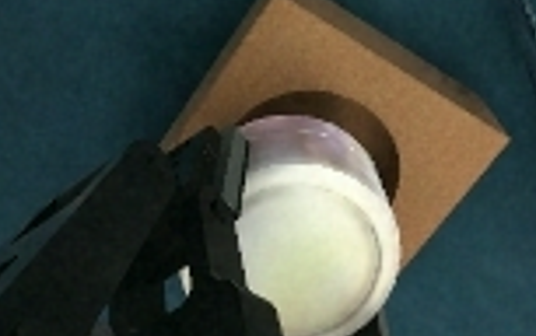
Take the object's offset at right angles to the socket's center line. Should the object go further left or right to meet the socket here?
right

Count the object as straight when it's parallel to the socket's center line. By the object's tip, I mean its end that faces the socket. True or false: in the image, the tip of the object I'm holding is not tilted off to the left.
False

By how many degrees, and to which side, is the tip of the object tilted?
3.5° to the left

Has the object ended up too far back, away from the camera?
Yes

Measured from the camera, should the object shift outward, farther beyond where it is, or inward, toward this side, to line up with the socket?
Inward

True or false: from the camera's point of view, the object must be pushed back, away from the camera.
False
